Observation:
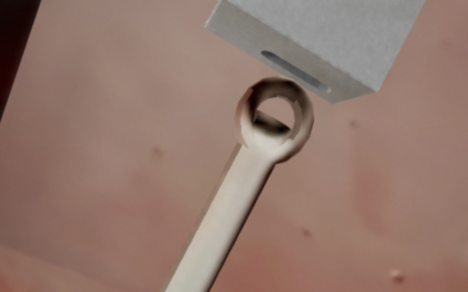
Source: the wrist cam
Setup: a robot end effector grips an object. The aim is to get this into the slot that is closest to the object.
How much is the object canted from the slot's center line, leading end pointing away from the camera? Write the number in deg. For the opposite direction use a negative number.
-1
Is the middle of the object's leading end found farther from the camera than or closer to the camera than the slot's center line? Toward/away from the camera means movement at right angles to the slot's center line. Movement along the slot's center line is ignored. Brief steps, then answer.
Leading end at (295, 79), slot at (296, 71)
Gap along the axis ≈ 8.2 mm
Pushed straight in, it lands at (306, 58)
Its miss has a component of 16.7 px closer to the camera
Scale that way ≈ 0.82 px/mm
Offset = 16.7 / 0.82 = 20.4 mm
Answer: closer
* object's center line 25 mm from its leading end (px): (259, 147)
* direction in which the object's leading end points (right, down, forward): [0.47, -0.88, 0.05]
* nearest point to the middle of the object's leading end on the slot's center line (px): (285, 91)
